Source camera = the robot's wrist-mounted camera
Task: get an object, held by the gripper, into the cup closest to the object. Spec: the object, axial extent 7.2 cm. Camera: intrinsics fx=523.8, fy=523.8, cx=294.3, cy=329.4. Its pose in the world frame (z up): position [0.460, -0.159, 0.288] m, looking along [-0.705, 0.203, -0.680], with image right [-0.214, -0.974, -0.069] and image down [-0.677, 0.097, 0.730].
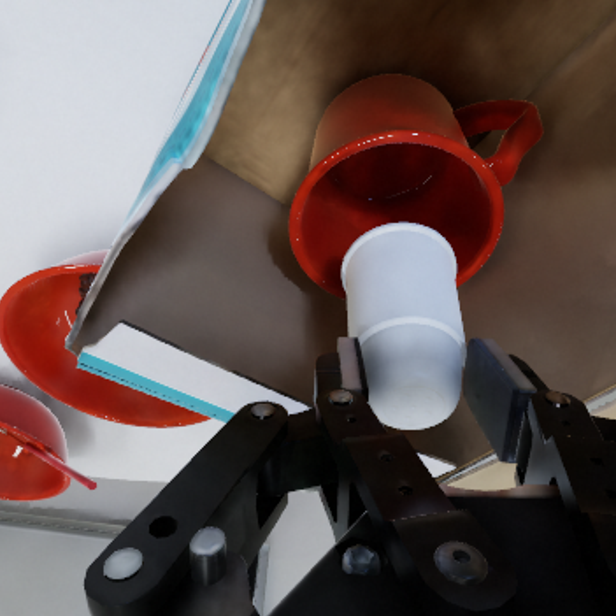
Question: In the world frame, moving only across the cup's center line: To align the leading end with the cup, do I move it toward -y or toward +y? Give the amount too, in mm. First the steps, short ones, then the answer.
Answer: Move to the right ≈ -0.3 mm, along [0.00, -1.00, 0.00]
Move away from the viewer ≈ -3.2 mm, along [-1.00, 0.00, 0.00]
y: -0.3 × -1.0 + -3.2 × 0.0 = 0.3 mm
Answer: 0.3 mm +y
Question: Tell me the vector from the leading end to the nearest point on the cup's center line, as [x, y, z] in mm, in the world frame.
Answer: [3.2, 0.3, 0.0]
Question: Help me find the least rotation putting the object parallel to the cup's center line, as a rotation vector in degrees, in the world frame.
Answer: [0, -5, 0]
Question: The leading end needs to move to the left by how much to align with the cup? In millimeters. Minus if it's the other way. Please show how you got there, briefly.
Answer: Leading end at (397, 269), cup at (393, 233)
Gap along the axis ≈ 20.1 mm
Pushed straight in, it lands at (394, 239)
Its miss has a component of 0.6 px to the right
Scale that way ≈ 2.37 px/mm
Offset = 0.6 / 2.37 = 0.3 mm
Answer: 0.3
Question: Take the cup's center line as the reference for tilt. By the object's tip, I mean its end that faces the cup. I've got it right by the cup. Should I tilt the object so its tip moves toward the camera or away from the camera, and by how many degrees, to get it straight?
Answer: Tip toward the camera, 5°
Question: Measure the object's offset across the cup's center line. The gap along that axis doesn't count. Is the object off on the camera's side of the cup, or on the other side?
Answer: the other side
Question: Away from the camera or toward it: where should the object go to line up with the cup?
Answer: Toward it
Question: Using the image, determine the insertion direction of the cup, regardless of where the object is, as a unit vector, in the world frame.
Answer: [0.00, 0.00, -1.00]
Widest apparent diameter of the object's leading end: 114 px
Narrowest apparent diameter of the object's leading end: 91 px
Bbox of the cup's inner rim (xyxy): [297, 142, 494, 302]
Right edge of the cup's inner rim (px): (494, 220)
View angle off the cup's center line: 37°
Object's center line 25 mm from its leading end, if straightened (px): (402, 313)
